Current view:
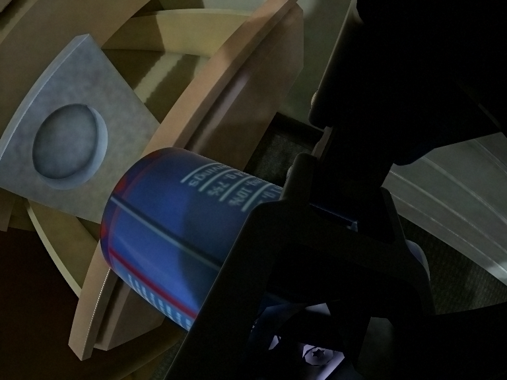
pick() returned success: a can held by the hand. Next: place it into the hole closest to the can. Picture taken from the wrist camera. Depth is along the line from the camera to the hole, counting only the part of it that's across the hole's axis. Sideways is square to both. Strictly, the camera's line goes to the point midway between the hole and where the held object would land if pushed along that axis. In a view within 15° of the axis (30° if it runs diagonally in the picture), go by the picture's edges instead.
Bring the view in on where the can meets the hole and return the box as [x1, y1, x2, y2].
[0, 70, 310, 380]
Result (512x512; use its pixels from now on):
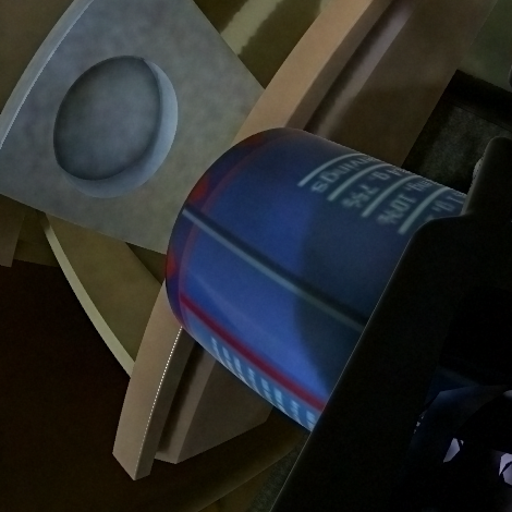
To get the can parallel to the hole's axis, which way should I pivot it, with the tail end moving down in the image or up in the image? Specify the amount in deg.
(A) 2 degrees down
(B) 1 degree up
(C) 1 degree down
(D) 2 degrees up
A
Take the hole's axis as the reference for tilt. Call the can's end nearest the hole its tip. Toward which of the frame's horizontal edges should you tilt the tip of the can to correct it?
Toward the top edge
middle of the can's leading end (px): (261,241)
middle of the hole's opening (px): (119,129)
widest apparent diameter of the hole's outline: 148 px
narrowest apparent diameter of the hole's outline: 117 px
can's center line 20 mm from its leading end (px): (309,270)
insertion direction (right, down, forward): [-0.87, -0.42, 0.26]
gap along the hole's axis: 112.8 mm
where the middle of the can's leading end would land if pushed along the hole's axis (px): (120,128)
